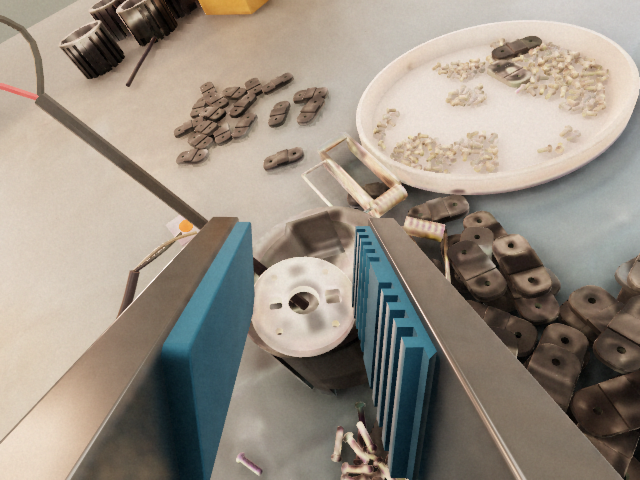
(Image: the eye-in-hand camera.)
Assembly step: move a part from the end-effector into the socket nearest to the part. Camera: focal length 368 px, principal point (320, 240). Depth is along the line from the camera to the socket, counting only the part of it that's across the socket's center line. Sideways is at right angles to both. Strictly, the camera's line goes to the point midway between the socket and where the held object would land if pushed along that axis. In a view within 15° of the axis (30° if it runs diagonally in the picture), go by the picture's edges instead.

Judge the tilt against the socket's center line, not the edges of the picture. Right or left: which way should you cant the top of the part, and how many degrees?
Left, 17 degrees
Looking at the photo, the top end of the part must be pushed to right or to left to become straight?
left
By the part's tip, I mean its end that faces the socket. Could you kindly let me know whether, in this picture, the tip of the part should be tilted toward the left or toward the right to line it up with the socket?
The tip should be tilted toward the right.
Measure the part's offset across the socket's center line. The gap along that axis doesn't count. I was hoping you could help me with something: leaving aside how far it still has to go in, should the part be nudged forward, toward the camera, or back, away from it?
back
